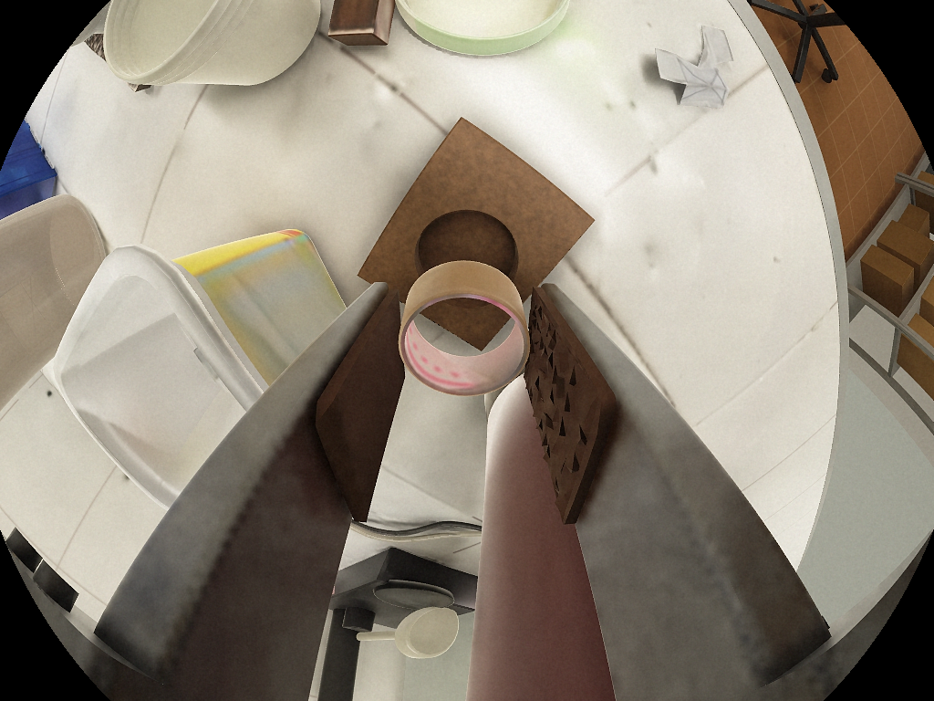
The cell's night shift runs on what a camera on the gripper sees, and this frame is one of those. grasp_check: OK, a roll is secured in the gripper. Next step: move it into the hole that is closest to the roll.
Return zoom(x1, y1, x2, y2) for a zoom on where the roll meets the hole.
zoom(330, 150, 590, 410)
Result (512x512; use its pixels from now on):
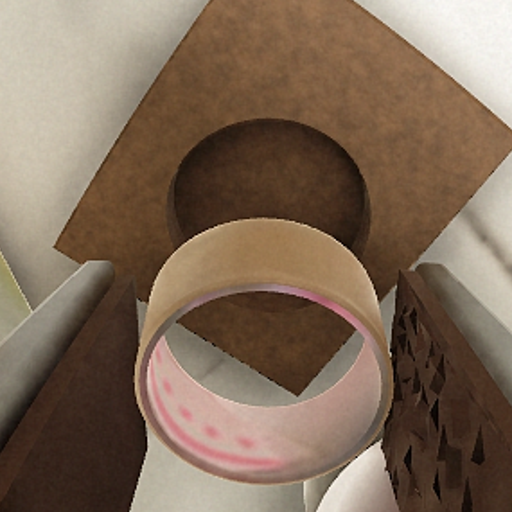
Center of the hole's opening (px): [267, 220]
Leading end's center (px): [263, 325]
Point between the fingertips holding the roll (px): [264, 362]
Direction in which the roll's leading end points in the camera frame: [0.00, -0.60, 0.80]
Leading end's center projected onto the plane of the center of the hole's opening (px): [266, 242]
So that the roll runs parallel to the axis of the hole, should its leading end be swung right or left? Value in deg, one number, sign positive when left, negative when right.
-0.6
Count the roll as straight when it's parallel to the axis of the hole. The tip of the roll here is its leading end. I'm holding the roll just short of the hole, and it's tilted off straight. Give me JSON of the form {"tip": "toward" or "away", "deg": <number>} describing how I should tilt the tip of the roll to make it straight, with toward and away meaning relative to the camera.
{"tip": "away", "deg": 4.0}
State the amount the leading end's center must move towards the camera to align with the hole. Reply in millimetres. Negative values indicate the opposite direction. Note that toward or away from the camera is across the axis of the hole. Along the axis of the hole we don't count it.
4.3
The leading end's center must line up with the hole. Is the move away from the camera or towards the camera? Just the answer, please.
Towards
